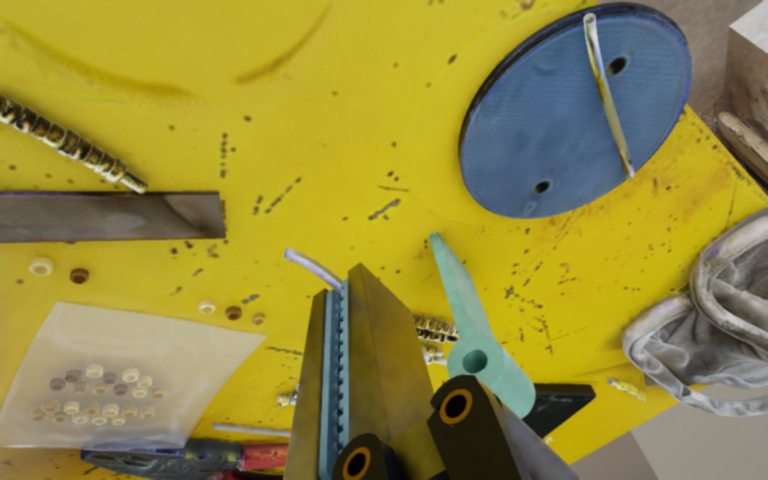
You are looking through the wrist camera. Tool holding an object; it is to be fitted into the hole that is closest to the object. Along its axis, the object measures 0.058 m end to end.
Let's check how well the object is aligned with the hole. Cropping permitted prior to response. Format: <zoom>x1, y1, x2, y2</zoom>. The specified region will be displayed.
<zoom>390, 320, 510, 440</zoom>
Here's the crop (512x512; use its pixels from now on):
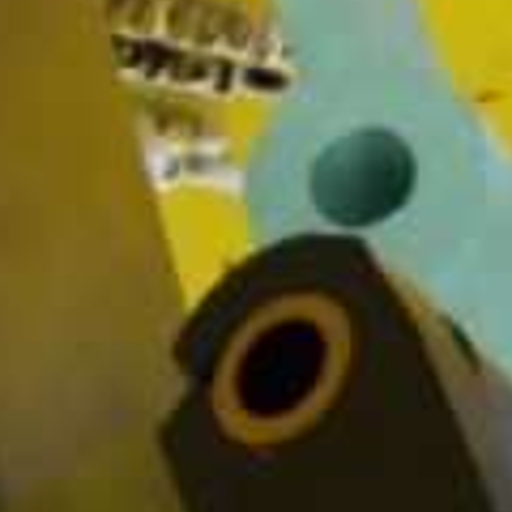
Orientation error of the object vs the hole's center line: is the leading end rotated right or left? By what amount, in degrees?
Can't tell exactly from this view: somewhere between 10 degrees right and 48 degrees right. A closer look or another angle would help.
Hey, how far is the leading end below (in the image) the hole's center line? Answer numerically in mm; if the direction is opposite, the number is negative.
+6.9
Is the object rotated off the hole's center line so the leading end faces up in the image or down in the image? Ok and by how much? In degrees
Can't tell exactly from this view: probably between 1 degree up and 37 degrees down. I'd look again from closer, or from another side.
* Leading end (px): [159, 169]
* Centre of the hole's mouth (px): [362, 177]
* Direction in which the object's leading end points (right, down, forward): [0.67, 0.61, 0.43]
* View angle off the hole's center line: 28 degrees
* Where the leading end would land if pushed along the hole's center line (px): [284, 274]
